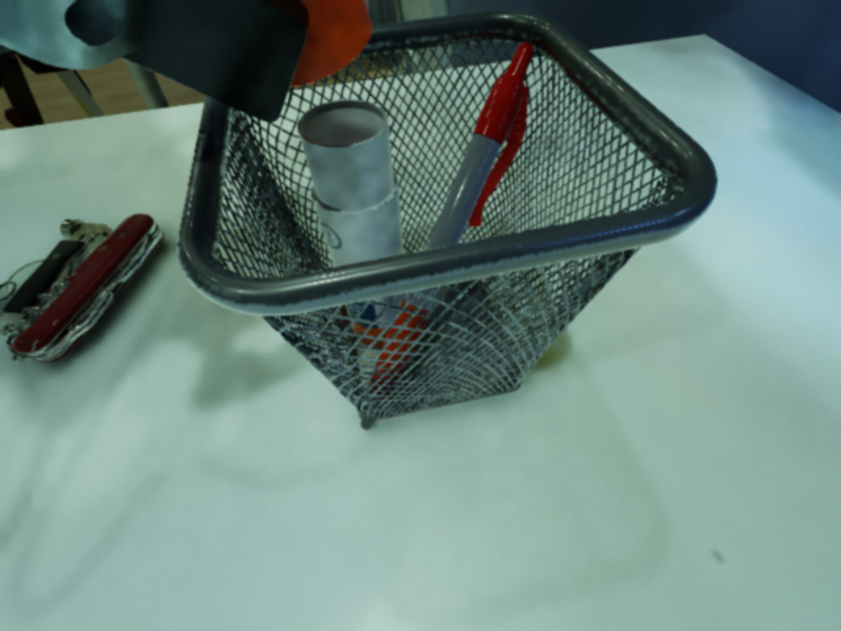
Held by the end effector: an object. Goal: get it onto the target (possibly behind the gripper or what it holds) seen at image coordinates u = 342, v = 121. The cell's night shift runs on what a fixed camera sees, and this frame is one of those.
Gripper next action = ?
Tilt the object's top 12.6° right and 5.0° farther from the camera, pivoting on its lower end. Shift the object 3.2 mm right and 2.1 mm farther from the camera. Then slide it straight on.
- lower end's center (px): (313, 46)
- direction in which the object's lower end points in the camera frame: [0.21, 0.43, 0.88]
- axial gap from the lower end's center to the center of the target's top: 17.9 mm
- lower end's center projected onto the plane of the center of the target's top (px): (331, 127)
